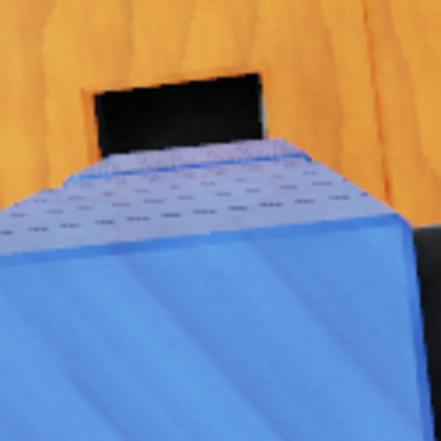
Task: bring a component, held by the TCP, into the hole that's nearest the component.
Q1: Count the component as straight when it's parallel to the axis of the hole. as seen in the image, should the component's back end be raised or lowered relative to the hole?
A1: it should be lowered.
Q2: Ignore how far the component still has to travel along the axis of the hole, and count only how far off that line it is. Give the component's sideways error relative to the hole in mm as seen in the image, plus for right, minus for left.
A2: +1.1 mm
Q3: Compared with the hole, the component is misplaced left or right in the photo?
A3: Right
